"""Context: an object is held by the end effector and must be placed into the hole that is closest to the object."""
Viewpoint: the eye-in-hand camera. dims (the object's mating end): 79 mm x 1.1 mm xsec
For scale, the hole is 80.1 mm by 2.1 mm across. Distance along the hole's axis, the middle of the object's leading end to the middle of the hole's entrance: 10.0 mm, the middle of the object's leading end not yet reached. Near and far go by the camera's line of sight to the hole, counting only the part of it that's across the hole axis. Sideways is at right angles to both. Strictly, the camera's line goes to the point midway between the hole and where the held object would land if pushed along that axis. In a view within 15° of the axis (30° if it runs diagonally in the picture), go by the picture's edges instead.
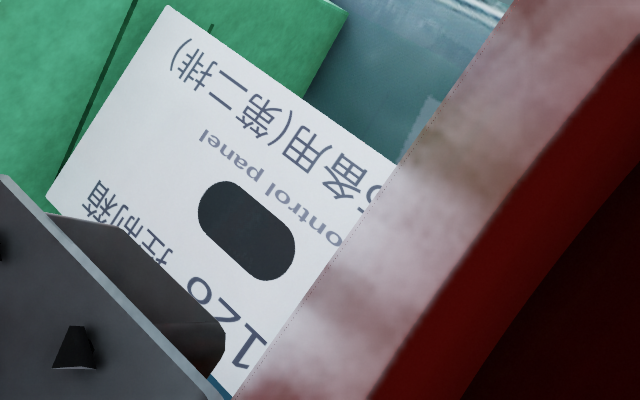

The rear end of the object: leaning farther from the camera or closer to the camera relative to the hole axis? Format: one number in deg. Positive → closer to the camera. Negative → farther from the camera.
1
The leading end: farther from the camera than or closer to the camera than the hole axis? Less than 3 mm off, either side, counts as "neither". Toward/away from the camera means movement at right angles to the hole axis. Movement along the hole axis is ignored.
Closer
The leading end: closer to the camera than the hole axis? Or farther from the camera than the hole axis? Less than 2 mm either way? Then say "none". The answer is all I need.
Closer
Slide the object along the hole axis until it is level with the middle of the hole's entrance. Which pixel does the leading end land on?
(89, 87)
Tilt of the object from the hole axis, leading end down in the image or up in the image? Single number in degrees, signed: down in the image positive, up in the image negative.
1
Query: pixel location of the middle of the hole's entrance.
(91, 100)
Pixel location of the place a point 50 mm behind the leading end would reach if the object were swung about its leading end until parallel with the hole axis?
(195, 184)
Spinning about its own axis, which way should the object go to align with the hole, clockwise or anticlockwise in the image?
It should go anticlockwise.
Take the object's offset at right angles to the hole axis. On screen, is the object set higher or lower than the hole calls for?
higher
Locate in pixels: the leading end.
(105, 102)
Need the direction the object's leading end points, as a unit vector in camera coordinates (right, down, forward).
[-0.71, -0.56, 0.43]
